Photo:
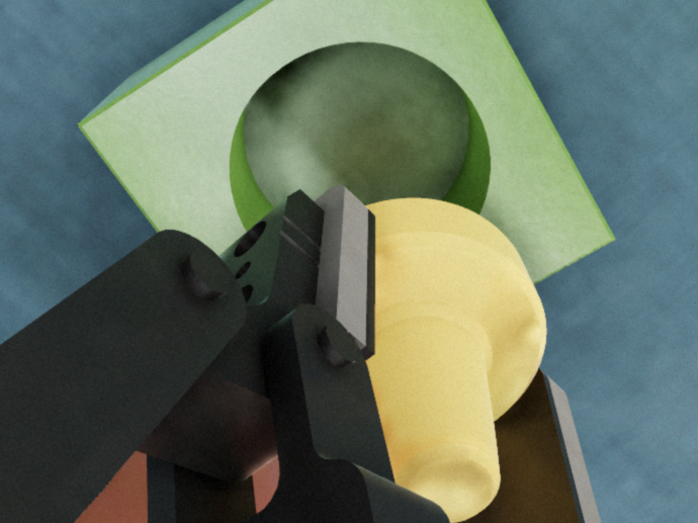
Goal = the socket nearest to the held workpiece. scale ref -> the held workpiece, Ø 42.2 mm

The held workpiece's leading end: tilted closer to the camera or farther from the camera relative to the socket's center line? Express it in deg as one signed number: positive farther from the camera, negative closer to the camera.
-9
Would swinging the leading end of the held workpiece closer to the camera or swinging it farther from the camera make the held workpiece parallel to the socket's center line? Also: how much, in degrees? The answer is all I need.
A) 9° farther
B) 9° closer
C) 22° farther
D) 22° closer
A
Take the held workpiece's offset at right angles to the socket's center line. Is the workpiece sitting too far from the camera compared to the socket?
Yes
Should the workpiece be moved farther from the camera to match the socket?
No
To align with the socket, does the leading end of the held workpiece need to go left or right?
left
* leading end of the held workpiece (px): [405, 306]
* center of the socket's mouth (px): [360, 174]
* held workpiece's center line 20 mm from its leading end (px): [417, 378]
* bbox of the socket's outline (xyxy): [229, 41, 490, 293]
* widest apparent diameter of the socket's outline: 261 px
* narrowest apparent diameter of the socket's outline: 249 px
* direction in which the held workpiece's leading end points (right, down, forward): [-0.04, -0.52, 0.85]
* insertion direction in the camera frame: [-0.02, -0.38, 0.92]
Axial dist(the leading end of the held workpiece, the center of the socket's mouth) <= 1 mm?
no
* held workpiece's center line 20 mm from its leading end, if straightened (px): [415, 361]
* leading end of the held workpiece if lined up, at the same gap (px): [361, 187]
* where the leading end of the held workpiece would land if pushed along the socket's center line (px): [402, 289]
